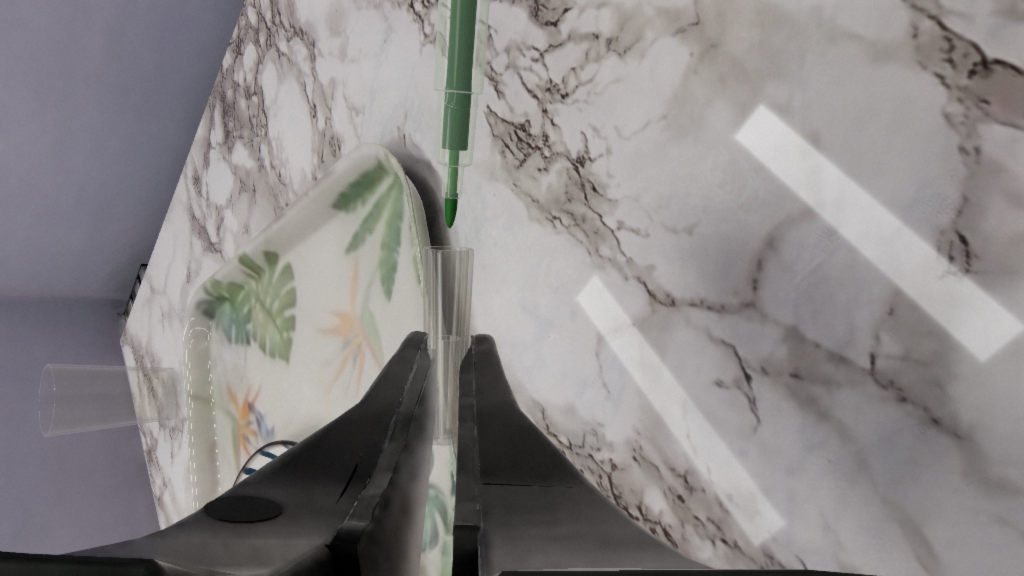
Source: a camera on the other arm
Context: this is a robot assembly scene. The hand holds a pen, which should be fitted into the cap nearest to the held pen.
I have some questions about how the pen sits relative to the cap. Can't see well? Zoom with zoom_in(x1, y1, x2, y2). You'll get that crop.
zoom_in(380, 130, 550, 300)
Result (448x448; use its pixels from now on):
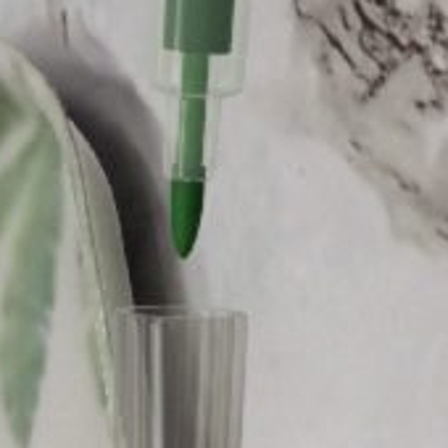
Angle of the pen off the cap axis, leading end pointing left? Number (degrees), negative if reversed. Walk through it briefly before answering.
Leading end at (183, 259)
10 mm back along its center line: (191, 130)
If it were straight, that would be at (186, 129)
The difference has a component of 5.0 px right
At about 13.1 px/mm, that's 5.0 / 13.1 = 0.4 mm
Its tail end leans asin(0.4 / 10) = 2° that way, so its leading end points left
=> 2
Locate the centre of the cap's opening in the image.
(181, 312)
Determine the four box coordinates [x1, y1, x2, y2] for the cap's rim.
[126, 307, 234, 317]
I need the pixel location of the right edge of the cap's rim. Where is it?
(235, 314)
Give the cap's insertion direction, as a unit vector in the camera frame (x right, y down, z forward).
[-0.04, 0.99, 0.14]
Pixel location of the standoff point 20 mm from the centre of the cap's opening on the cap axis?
(188, 52)
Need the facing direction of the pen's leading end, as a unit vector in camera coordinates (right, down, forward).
[-0.09, 0.97, 0.23]
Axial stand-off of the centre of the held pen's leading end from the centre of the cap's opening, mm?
4.2 mm
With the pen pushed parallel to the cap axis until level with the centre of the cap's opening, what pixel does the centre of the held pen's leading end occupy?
(181, 313)
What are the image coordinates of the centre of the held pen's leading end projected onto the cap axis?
(182, 259)
